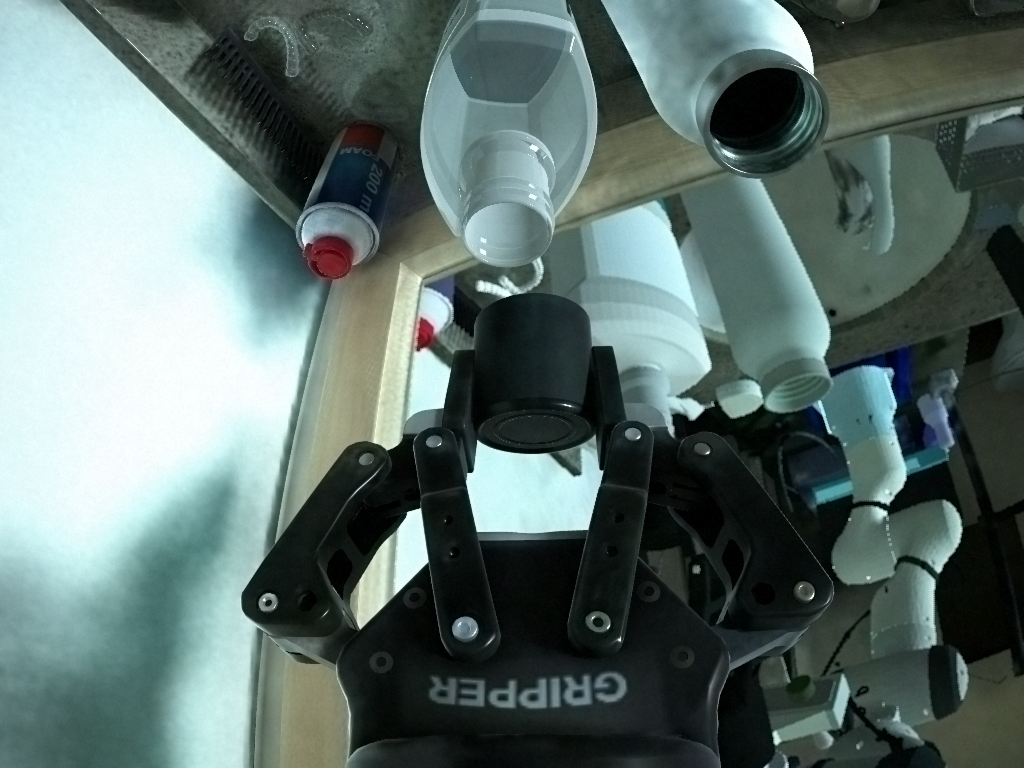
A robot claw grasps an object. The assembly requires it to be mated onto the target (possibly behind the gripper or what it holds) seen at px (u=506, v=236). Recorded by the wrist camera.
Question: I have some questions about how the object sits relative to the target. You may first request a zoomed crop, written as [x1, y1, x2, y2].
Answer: [340, 80, 720, 460]
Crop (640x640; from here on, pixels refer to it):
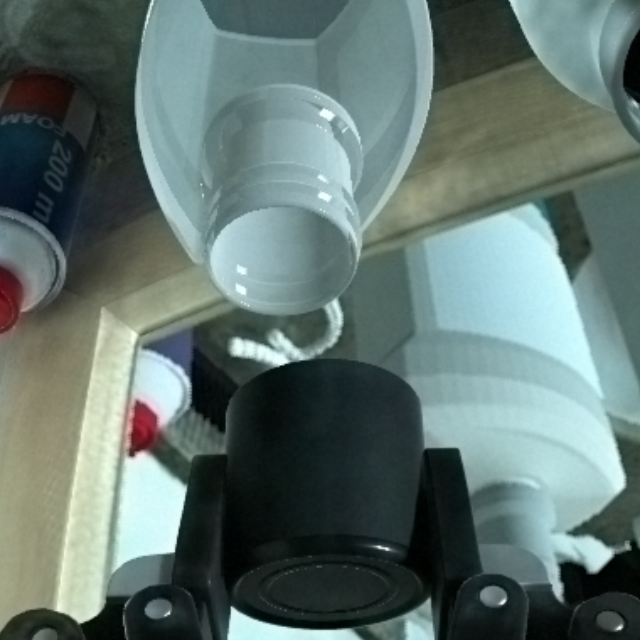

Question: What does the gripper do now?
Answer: Tilt the object's rear end 5° nearer to the camera, pivoting on its leading end. Shift the object 0.9 cm to the left and 1.5 cm nearer to the camera. Then guide it straight on.
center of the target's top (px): [280, 262]
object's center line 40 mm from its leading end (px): [327, 591]
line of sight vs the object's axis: 56°
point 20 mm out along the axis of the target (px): [281, 326]
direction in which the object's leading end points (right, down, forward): [0.00, -0.88, 0.47]
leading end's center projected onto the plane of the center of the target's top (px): [319, 308]
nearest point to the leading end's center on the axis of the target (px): [281, 371]
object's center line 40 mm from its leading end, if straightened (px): [330, 583]
